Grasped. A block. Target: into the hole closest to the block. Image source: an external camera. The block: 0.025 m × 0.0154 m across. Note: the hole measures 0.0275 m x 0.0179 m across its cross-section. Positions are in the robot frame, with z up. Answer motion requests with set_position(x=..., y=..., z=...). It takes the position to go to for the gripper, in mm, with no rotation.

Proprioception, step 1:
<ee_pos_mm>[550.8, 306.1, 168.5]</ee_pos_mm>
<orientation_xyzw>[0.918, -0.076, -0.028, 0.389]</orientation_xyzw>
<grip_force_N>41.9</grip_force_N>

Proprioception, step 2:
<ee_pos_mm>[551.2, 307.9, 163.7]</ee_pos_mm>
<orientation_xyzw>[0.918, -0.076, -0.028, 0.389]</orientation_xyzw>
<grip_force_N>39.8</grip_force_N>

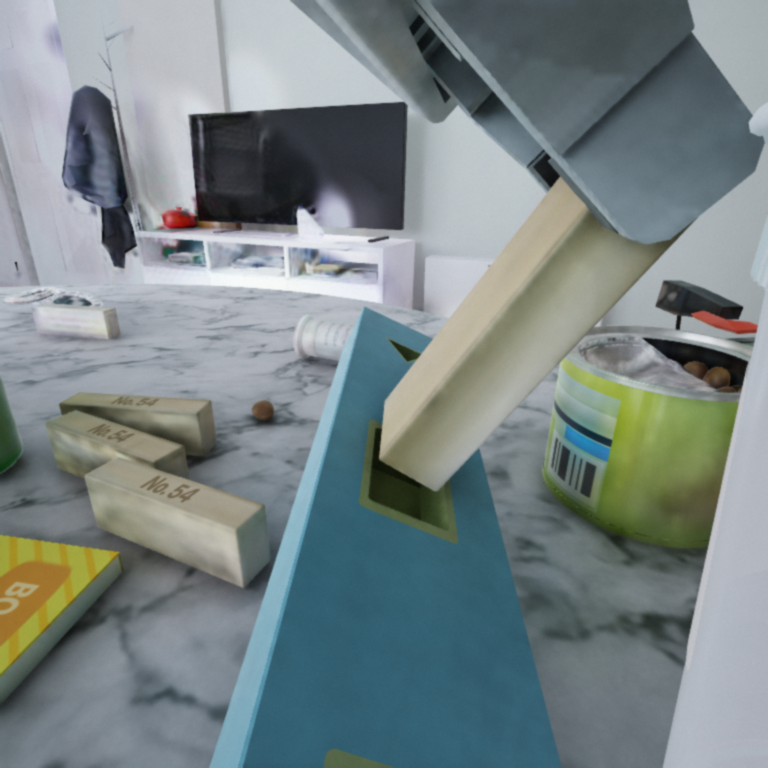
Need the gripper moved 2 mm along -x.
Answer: set_position(x=549.2, y=307.9, z=163.7)
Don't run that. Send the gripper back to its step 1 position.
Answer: set_position(x=550.8, y=306.1, z=168.5)
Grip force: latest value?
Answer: 39.8 N
